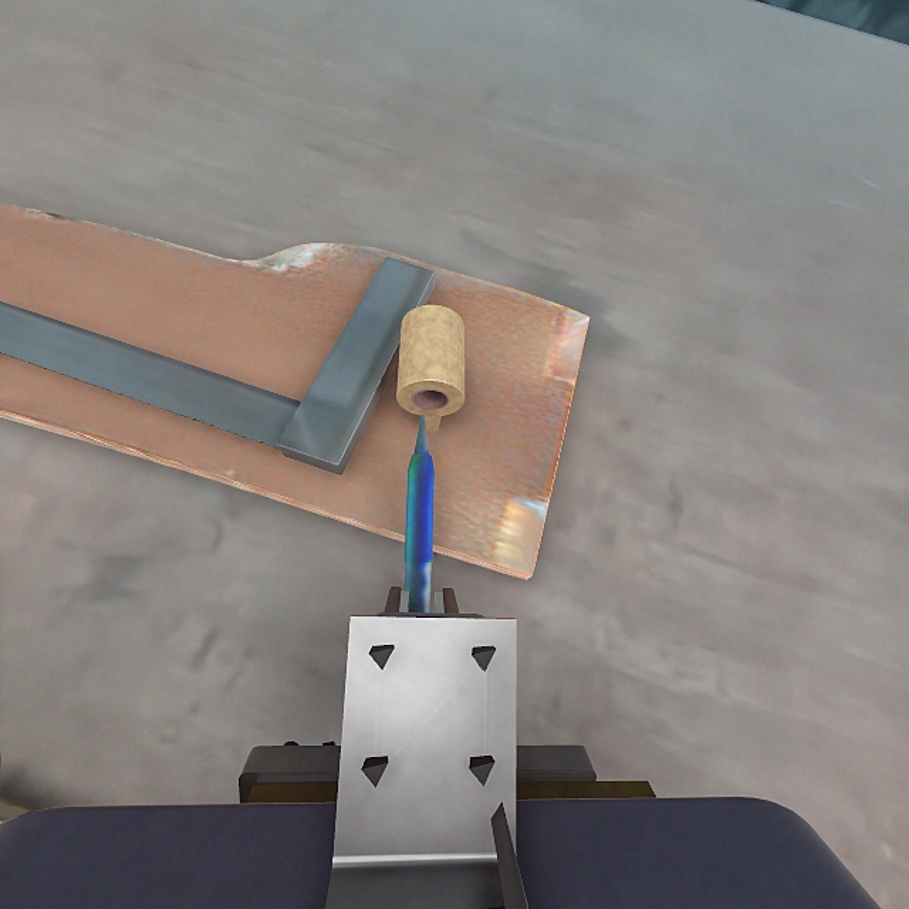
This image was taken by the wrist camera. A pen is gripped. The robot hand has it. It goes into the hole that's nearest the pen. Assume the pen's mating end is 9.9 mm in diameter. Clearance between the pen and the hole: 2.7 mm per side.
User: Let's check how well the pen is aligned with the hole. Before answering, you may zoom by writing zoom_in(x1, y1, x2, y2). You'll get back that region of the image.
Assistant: zoom_in(360, 360, 520, 520)
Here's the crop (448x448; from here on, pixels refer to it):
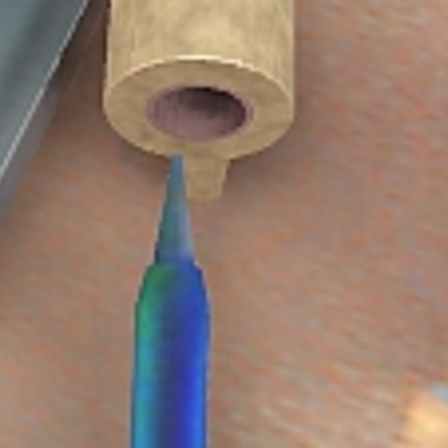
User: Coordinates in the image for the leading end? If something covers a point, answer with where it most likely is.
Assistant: x=177, y=155
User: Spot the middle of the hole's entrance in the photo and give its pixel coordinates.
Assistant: x=199, y=113
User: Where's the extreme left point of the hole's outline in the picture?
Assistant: x=151, y=111
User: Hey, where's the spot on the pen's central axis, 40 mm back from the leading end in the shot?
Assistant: x=169, y=410
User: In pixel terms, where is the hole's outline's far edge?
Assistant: x=198, y=138
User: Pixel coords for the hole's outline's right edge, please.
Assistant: x=247, y=115
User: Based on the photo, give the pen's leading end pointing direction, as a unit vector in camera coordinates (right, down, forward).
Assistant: [0.01, -0.97, 0.23]
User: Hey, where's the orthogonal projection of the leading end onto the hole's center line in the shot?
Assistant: x=197, y=166
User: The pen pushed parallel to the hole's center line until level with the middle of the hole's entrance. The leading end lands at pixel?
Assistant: x=179, y=101
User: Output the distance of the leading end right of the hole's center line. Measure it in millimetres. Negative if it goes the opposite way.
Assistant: -3.4
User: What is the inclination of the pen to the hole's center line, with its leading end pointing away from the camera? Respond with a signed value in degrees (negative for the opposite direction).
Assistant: -12.3
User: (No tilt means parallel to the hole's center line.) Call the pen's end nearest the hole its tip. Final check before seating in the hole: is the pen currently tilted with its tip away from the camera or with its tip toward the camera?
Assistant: It is tilted with its tip 12.3° toward the camera.
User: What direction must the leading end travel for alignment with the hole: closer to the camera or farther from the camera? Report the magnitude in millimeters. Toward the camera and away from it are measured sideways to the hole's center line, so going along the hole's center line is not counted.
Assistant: farther, 3.2 mm
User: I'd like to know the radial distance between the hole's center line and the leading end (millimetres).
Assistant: 4.6 mm
